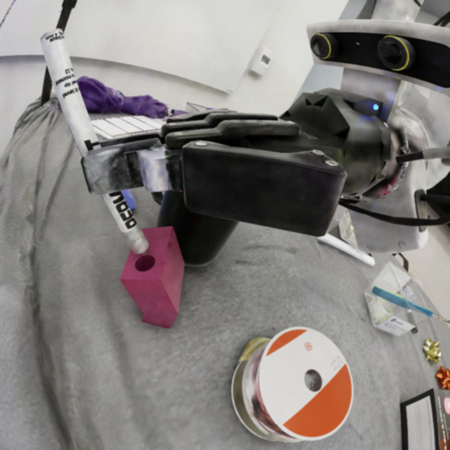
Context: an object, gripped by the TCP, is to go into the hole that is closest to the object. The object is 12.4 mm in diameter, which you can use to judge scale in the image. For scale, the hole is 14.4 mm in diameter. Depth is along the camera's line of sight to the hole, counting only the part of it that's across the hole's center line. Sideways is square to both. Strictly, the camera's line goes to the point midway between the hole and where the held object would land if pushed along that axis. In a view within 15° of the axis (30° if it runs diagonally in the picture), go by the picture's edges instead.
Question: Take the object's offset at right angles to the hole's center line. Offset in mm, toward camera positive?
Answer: -4.6 mm

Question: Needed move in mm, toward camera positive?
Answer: 4.6 mm

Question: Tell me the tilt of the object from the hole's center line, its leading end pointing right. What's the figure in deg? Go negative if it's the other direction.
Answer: 5.5

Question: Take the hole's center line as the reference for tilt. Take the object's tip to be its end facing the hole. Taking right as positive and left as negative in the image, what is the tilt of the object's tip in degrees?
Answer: 5.5°

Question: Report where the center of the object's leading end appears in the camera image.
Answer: [145, 254]

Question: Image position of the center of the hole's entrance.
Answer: [144, 263]

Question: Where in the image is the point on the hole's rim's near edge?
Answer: [148, 270]

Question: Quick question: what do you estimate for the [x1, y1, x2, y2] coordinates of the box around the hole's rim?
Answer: [134, 255, 155, 271]

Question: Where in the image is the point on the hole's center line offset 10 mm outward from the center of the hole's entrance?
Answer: [139, 252]

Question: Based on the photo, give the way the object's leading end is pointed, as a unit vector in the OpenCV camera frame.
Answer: [0.16, 0.73, 0.66]

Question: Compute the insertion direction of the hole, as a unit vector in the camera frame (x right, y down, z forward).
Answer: [0.08, 0.78, 0.62]

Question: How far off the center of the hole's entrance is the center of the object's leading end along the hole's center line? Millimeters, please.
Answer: 2.3 mm

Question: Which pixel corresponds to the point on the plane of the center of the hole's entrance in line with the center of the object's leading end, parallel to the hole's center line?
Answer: [146, 257]

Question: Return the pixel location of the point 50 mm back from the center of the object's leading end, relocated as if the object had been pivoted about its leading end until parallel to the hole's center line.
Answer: [118, 189]
